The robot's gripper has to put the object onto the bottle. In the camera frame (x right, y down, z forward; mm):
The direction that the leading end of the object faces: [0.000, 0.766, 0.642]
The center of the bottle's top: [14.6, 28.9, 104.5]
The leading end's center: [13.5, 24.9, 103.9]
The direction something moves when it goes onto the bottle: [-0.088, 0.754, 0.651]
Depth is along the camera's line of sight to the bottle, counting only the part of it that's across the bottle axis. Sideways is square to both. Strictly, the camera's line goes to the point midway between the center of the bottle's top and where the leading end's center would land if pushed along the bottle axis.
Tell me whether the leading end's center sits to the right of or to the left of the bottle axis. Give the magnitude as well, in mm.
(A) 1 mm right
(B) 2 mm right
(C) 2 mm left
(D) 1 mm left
C
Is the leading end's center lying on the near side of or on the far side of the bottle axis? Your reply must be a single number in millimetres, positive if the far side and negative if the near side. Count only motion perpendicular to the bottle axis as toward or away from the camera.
2
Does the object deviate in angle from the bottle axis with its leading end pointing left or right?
right
